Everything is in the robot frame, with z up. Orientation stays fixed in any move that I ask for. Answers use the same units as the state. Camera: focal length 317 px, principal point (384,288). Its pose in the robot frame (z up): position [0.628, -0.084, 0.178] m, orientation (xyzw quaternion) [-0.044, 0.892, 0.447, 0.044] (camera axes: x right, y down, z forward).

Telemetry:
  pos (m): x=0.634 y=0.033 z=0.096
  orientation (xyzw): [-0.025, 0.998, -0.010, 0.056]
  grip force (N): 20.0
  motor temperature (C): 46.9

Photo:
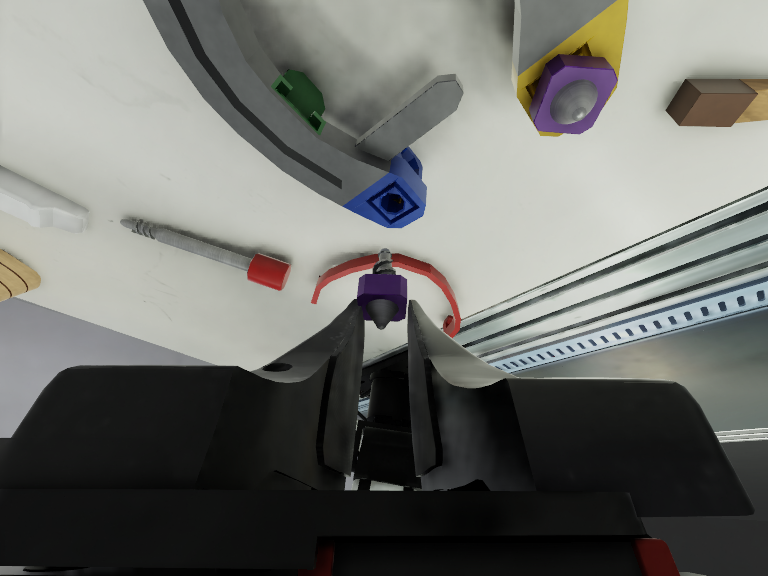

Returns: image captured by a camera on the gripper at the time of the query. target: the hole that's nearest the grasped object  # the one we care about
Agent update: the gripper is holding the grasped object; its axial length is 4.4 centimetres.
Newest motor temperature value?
46.9 C
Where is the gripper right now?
x=0.634 y=0.033 z=0.096
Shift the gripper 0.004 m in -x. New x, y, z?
x=0.630 y=0.033 z=0.096
